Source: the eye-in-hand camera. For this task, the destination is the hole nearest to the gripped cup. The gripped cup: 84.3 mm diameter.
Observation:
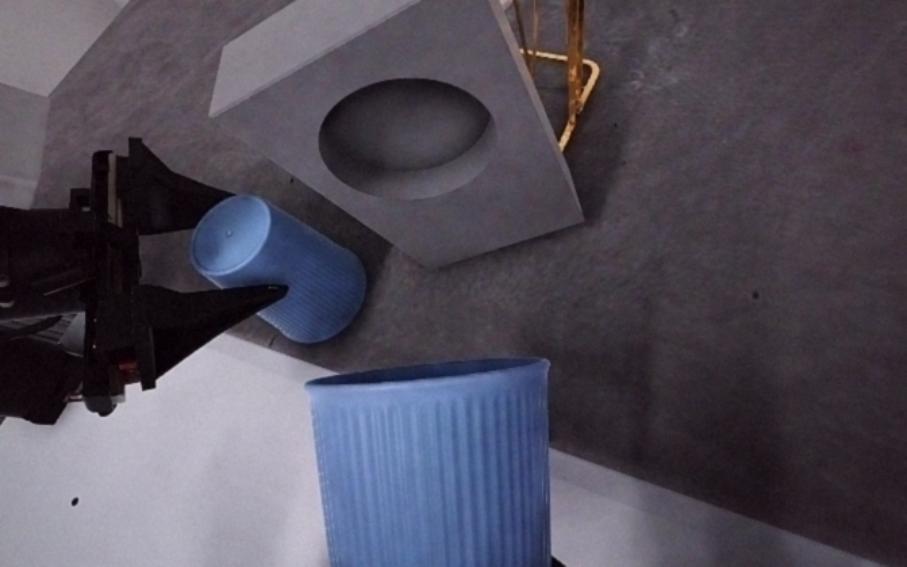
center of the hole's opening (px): (410, 149)
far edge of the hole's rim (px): (414, 199)
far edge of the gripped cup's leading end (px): (428, 362)
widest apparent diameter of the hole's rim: 178 px
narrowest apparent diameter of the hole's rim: 121 px
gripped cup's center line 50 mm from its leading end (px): (440, 526)
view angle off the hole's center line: 49 degrees
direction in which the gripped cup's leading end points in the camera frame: [-0.09, -0.97, 0.22]
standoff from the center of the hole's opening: 107.9 mm
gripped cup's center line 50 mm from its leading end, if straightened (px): (443, 538)
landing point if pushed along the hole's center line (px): (409, 137)
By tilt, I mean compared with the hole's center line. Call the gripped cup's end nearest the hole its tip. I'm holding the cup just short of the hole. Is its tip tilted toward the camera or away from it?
Toward the camera.
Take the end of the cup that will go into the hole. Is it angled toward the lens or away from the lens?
Toward the lens
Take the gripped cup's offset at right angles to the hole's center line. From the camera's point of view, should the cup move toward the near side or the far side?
Toward the far side.
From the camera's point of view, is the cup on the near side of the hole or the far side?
The near side.
